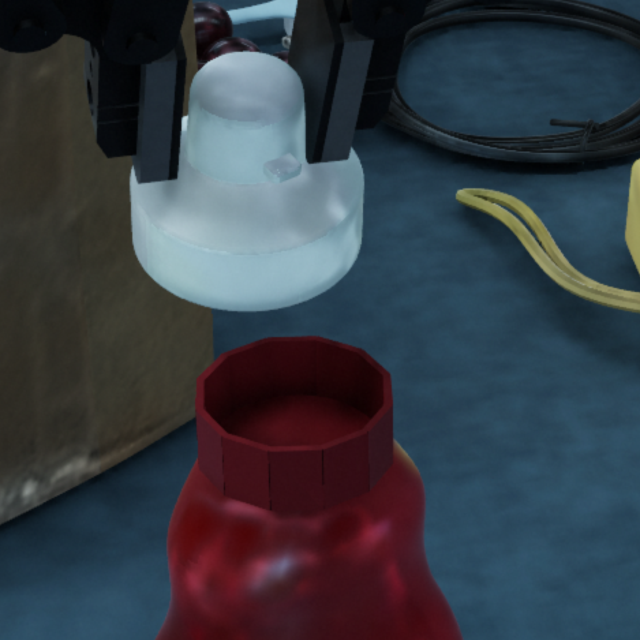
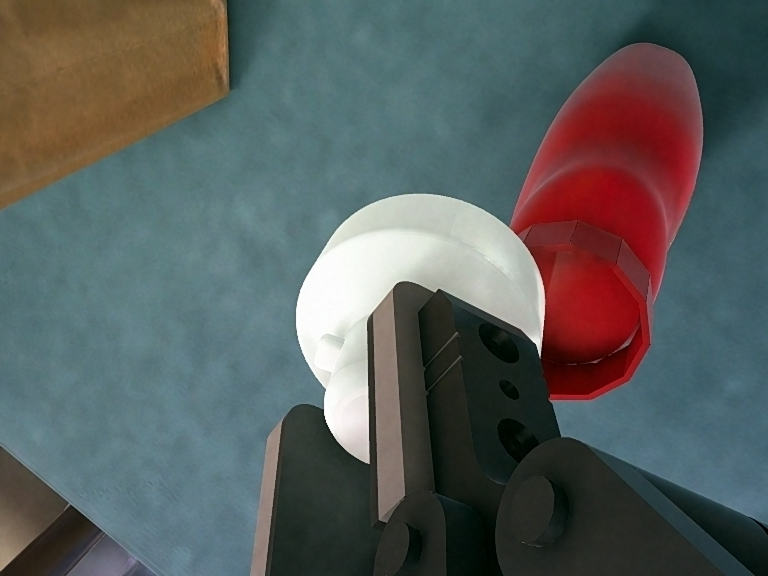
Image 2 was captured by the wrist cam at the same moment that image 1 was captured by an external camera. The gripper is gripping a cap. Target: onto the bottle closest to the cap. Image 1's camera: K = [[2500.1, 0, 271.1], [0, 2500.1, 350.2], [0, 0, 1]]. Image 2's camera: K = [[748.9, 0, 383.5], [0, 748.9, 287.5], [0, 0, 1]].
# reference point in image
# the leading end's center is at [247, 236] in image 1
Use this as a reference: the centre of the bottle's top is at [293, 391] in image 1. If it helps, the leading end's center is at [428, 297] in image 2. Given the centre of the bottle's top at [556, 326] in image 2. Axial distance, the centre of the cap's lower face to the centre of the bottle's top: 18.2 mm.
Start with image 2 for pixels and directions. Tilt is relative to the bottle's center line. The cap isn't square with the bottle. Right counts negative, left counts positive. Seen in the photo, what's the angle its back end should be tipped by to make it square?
8°
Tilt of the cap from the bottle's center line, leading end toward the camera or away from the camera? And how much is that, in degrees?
toward, 2°
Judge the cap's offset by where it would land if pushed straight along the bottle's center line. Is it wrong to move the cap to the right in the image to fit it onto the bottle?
No
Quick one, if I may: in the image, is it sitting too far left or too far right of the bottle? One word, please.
left
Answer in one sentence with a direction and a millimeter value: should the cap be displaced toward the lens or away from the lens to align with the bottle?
It should be displaced 4 mm away from the lens.
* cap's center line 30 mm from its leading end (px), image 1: [246, 105]
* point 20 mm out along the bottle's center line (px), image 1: [291, 299]
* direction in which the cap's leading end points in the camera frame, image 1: [0.00, 0.73, 0.69]
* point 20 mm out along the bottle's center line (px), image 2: [540, 378]
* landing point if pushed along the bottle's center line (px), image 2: [454, 258]
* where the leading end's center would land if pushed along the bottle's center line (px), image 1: [250, 318]
